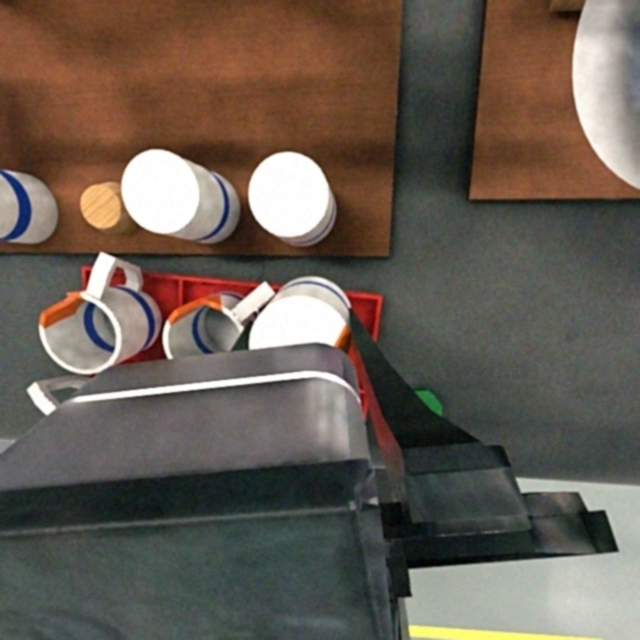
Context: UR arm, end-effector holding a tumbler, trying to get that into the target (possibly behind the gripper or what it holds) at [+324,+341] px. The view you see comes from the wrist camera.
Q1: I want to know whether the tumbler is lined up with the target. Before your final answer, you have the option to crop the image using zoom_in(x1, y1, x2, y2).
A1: zoom_in(170, 160, 470, 460)
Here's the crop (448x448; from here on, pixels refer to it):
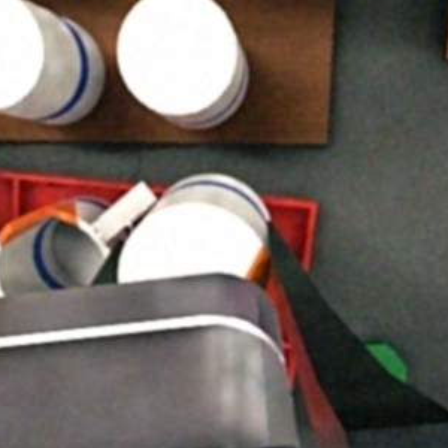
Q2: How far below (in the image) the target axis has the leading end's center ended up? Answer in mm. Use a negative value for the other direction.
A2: -28.9
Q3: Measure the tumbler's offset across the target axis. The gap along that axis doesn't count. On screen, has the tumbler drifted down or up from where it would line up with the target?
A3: Up
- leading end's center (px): (210, 236)
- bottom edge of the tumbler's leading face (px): (210, 295)
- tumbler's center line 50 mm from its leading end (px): (199, 265)
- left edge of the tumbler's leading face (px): (149, 235)
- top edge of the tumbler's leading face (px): (210, 174)
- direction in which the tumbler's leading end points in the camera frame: [0.04, -0.20, 0.98]
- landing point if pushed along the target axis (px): (217, 217)
